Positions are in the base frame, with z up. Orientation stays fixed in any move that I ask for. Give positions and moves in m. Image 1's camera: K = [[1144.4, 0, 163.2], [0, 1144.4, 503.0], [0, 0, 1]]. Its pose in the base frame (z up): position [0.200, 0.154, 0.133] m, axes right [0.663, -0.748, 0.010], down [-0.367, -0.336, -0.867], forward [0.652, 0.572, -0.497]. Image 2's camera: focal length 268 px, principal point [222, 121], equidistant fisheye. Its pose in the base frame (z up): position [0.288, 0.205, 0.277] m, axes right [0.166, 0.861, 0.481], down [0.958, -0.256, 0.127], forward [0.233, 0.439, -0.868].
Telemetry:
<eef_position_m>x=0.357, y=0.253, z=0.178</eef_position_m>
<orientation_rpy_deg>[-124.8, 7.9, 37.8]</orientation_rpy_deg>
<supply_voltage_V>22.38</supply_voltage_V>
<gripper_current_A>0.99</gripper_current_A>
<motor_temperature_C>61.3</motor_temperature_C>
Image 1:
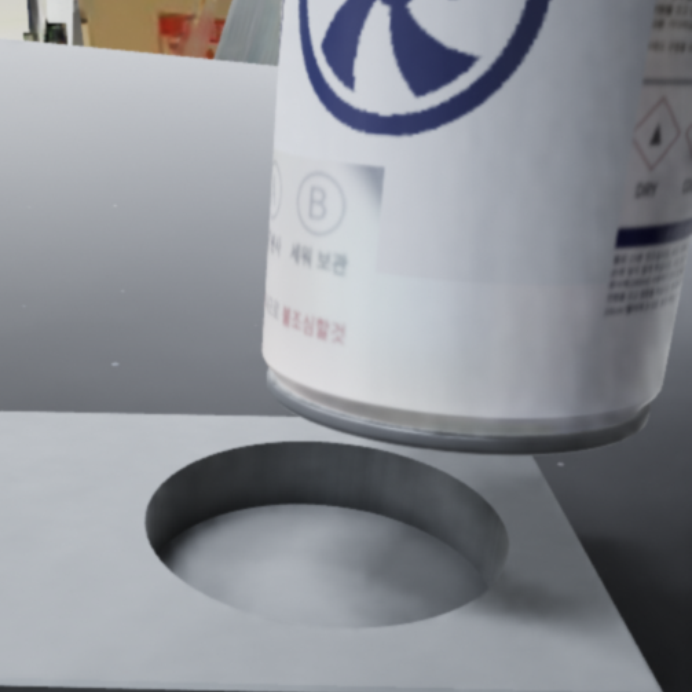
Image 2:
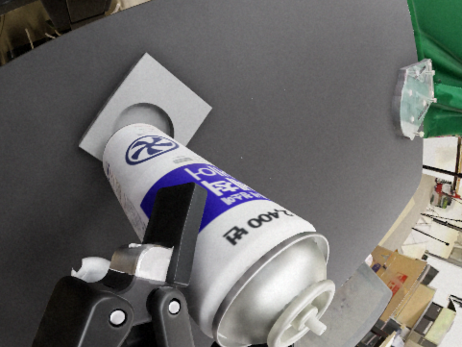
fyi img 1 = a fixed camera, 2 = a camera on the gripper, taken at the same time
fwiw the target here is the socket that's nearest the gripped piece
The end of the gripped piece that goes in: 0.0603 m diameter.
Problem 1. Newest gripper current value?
0.99 A

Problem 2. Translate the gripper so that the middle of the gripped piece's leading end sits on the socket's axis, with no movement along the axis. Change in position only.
x=-0.010, y=0.015, z=0.000
